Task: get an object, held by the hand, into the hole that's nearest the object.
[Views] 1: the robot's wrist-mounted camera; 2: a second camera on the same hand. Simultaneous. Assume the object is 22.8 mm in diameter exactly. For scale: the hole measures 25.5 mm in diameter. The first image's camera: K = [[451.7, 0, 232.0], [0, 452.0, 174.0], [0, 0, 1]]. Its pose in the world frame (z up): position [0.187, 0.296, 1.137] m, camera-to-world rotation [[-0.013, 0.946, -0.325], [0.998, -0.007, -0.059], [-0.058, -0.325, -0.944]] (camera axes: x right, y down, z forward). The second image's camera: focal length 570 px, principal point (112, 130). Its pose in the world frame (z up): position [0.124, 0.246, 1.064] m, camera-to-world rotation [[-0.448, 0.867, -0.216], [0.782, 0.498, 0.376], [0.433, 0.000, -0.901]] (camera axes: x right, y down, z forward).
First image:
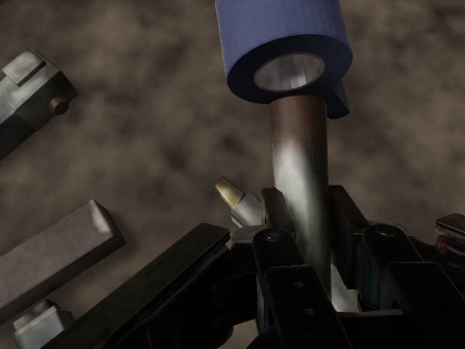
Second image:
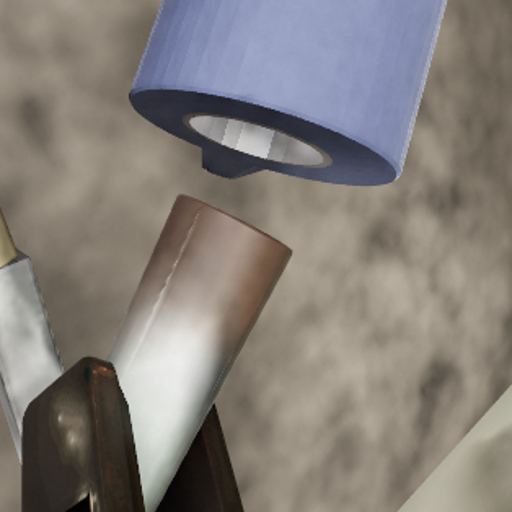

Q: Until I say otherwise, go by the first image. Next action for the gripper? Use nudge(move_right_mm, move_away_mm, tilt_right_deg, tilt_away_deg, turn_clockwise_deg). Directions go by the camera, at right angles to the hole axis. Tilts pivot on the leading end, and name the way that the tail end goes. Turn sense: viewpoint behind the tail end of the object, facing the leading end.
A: nudge(-0.1, 1.6, 7, -5, 0)
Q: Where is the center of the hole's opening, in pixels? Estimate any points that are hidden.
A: (289, 73)
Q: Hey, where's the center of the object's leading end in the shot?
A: (296, 106)
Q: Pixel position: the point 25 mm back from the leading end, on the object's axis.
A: (300, 169)
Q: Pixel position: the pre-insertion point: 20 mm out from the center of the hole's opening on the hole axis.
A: (298, 118)
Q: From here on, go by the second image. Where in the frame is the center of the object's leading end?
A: (234, 221)
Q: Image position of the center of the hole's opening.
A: (254, 141)
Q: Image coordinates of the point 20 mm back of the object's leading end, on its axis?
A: (185, 322)
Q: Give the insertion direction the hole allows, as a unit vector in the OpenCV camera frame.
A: [0.33, -0.93, 0.16]
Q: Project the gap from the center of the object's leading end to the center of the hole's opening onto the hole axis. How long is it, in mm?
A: 15.5 mm
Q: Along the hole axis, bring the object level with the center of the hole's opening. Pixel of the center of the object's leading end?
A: (259, 141)
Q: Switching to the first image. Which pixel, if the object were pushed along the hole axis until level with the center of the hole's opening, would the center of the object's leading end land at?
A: (289, 71)
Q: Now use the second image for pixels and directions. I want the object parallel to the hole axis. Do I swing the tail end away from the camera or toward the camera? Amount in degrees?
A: 0.8° toward
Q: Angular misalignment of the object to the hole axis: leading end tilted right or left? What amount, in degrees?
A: 8.6° right
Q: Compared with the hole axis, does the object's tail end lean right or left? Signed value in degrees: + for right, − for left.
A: -8.6
